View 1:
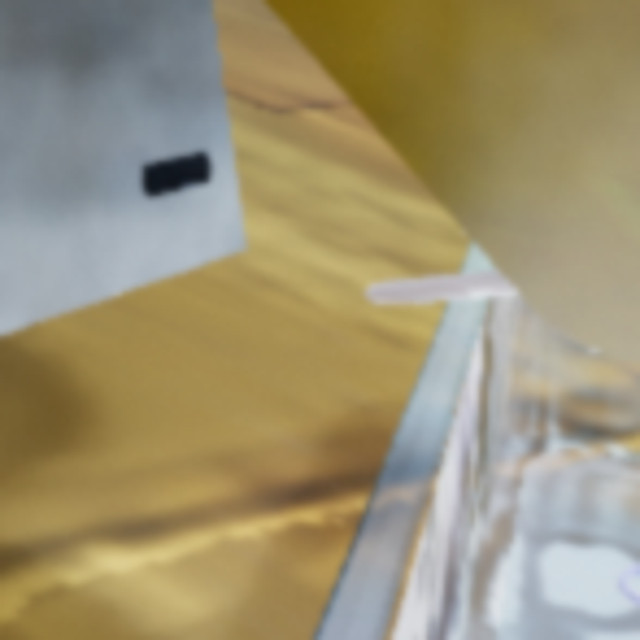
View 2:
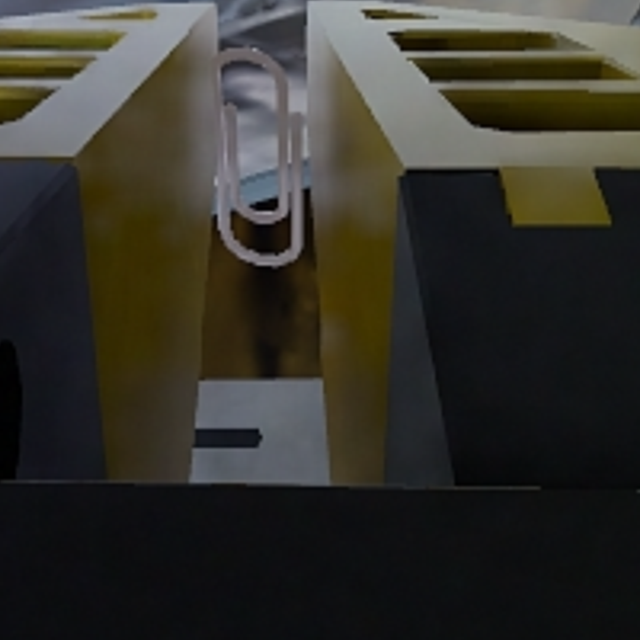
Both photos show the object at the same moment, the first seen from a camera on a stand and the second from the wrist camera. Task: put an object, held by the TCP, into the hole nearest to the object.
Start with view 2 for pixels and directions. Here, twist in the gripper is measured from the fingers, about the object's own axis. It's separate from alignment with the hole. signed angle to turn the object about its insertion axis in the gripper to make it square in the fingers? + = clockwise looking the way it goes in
-14°

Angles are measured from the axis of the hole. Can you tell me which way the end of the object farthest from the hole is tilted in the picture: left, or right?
Right

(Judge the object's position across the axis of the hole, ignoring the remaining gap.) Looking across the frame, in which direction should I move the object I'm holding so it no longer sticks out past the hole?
To the left.

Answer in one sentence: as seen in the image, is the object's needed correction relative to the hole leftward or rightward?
Its needed correction is leftward.

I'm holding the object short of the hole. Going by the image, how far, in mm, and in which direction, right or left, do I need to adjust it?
7.6 mm, left

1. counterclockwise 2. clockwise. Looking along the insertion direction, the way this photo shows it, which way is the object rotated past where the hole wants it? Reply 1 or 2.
2

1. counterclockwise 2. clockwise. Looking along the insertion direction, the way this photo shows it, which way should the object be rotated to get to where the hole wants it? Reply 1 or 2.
1

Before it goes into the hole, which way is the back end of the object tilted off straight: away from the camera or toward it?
The back end is tilted 2° toward the camera.

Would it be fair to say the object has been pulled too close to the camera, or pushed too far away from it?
pushed
